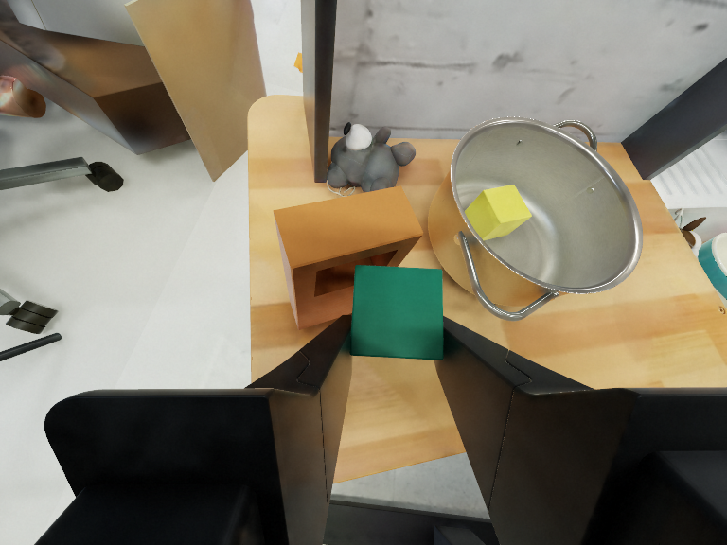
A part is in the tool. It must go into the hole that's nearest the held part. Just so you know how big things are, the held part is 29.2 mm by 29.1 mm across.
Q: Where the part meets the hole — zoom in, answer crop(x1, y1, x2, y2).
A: crop(250, 140, 560, 450)
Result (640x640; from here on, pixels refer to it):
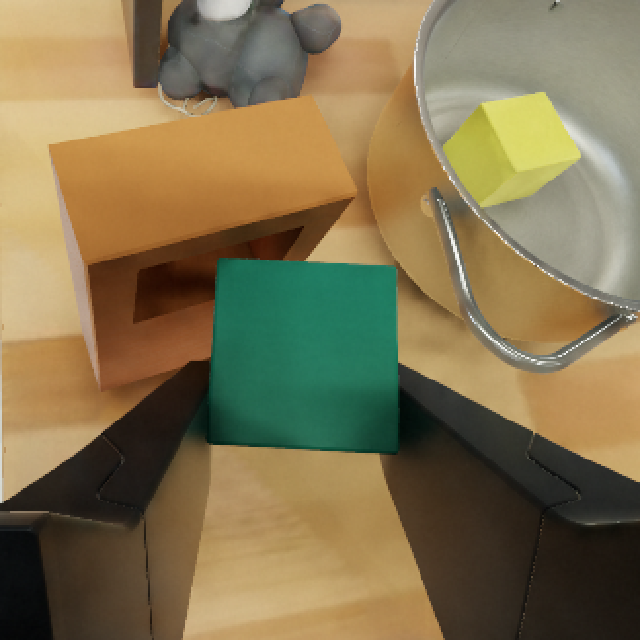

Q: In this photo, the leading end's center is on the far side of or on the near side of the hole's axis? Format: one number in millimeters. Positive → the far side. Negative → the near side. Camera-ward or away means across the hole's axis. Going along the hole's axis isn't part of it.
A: -2.2

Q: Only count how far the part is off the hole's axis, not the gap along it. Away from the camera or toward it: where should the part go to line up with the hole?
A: Away from it

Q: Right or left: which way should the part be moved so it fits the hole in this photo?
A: left

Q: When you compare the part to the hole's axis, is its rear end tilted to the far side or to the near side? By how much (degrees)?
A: far side, 1.0°

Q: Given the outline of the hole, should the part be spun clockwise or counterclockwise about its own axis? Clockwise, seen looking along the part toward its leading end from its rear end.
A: clockwise

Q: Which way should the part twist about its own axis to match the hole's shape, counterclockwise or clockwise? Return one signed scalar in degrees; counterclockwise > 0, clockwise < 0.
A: -12.5

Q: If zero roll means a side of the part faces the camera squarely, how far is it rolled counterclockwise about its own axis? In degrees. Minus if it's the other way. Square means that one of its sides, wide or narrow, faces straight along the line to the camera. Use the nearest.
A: -5.4

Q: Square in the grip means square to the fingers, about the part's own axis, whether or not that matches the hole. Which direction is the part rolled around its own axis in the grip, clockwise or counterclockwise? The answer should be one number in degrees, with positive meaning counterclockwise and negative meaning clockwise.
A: +0.2

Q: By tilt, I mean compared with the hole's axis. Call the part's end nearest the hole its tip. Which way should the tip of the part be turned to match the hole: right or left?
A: Left

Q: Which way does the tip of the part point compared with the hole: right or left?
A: Right

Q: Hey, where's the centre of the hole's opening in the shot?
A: (211, 279)

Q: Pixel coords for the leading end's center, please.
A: (297, 280)

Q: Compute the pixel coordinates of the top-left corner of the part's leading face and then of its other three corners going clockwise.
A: (216, 256), (397, 265), (360, 299), (221, 292)

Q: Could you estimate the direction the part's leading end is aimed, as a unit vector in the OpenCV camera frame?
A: [0.05, -0.97, 0.24]

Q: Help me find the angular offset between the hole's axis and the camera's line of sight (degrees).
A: 73.2°

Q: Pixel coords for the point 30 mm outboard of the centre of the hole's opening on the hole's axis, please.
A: (267, 429)

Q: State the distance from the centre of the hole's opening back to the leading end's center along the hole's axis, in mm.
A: 7.1 mm

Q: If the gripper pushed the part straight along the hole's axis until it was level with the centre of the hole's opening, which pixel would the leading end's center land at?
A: (283, 247)
